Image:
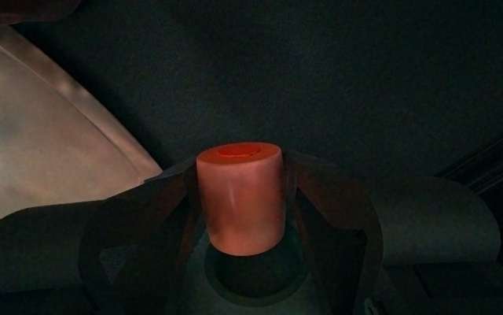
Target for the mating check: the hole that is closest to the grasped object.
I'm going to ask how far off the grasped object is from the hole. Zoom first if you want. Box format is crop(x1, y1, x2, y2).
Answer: crop(150, 95, 370, 315)
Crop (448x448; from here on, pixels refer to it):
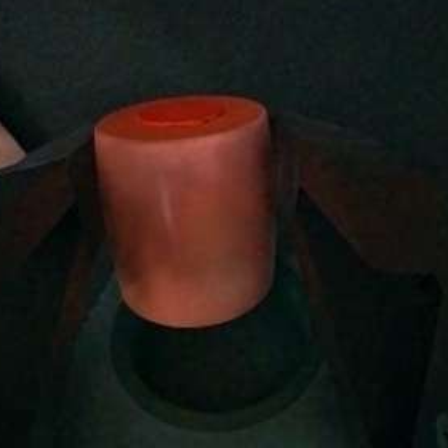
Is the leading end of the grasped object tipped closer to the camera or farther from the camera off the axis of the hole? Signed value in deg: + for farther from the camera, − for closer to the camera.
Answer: -10
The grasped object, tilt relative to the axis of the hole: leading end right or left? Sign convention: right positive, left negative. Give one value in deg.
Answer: -1
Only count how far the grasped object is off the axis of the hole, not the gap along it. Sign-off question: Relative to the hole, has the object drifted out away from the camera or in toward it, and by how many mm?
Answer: Out away from the camera, 8.6 mm
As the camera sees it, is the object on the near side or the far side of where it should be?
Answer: the far side
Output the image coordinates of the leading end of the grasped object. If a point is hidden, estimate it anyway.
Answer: x=197, y=276
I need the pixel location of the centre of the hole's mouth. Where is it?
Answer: x=217, y=321
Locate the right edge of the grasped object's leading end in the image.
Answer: x=273, y=267
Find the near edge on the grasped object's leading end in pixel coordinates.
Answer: x=203, y=329
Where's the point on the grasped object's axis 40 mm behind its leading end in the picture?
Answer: x=180, y=113
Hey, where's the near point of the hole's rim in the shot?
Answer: x=229, y=411
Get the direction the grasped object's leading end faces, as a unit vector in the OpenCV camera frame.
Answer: [0.08, 0.96, 0.28]
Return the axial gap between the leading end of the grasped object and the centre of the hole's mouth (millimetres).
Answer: 5.9 mm
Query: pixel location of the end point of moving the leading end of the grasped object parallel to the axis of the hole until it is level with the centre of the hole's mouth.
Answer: x=200, y=294
